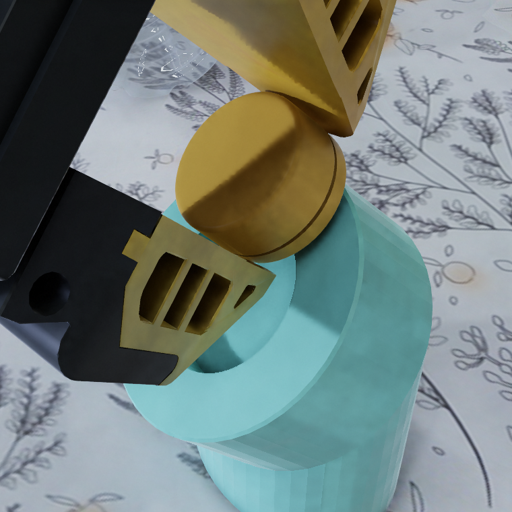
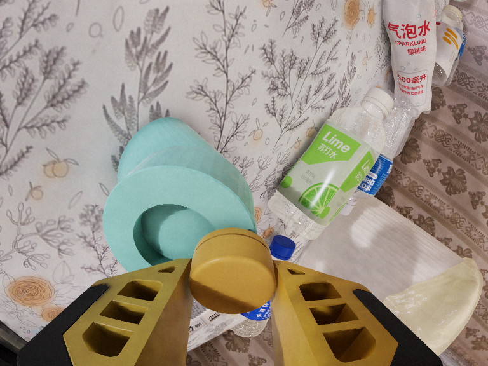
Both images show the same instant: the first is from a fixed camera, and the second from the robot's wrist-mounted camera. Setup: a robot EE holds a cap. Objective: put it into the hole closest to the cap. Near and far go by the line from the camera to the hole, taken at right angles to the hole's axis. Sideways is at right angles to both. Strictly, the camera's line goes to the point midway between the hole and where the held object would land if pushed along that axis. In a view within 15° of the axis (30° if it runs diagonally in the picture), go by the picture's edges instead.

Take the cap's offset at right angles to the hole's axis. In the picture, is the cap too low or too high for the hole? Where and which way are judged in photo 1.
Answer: It's too high in the picture.
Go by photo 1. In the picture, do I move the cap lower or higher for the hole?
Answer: Move it lower in the picture.
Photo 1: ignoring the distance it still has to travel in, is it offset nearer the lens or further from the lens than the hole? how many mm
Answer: nearer the lens, 1.8 mm
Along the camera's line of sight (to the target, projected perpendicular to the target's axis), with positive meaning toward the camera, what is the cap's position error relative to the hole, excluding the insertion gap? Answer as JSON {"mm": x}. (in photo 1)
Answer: {"mm": 1.8}
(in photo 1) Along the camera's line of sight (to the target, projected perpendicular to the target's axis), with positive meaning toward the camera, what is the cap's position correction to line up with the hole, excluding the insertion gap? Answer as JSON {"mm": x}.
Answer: {"mm": -1.8}
